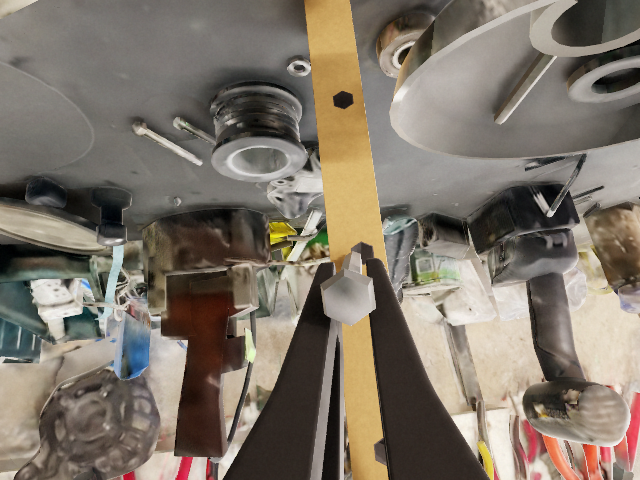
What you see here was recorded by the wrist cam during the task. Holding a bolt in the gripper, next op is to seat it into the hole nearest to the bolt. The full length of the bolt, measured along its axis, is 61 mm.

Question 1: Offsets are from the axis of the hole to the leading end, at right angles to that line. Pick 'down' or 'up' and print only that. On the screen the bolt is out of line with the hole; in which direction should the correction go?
up
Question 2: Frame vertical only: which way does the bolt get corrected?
Toward the top
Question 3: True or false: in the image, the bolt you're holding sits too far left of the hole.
True
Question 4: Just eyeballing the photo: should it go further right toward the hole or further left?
It should go further right.
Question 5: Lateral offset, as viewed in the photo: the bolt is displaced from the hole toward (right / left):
Left
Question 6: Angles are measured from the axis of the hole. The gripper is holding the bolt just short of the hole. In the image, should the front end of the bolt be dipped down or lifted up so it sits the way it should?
down
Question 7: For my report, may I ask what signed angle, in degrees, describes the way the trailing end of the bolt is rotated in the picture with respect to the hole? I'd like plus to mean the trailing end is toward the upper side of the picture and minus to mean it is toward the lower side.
-20°
